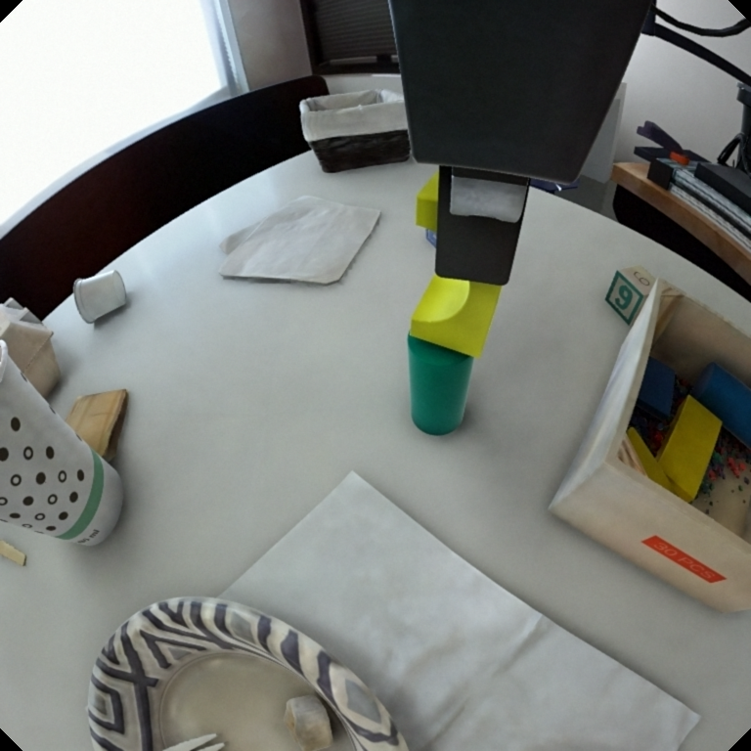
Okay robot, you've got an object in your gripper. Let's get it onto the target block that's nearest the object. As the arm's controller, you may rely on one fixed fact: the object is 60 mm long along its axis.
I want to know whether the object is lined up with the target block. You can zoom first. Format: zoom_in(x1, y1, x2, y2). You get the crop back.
zoom_in(350, 240, 530, 420)
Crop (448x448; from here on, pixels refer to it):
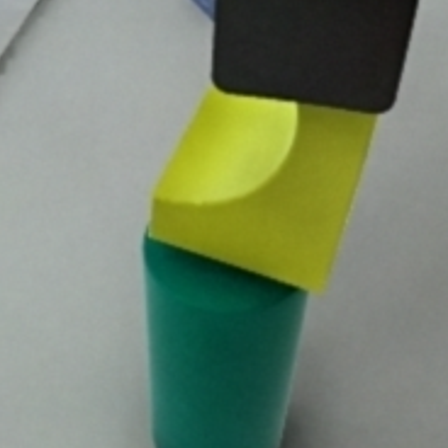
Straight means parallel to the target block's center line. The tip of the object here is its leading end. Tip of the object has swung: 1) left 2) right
1
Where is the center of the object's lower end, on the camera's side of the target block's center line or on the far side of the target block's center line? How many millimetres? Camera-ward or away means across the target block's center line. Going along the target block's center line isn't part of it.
Far side, 6.0 mm
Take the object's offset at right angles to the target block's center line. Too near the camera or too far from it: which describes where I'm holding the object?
Too far from it.
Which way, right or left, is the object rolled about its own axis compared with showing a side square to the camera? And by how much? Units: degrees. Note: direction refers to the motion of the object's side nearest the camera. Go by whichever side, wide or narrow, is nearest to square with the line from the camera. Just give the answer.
Left, 8°
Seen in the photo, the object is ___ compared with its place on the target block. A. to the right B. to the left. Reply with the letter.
A
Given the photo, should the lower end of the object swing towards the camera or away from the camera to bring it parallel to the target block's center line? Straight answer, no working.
Towards
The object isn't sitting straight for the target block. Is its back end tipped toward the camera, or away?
Toward
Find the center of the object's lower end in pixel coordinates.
[260, 204]
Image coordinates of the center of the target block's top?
[228, 243]
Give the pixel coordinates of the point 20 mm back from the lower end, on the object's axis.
[277, 114]
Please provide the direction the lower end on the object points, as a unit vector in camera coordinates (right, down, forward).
[0.04, 0.56, 0.83]
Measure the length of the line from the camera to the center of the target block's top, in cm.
14.5 cm
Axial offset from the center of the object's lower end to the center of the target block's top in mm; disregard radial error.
3.4 mm
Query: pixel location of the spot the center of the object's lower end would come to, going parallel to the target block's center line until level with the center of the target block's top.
[259, 219]
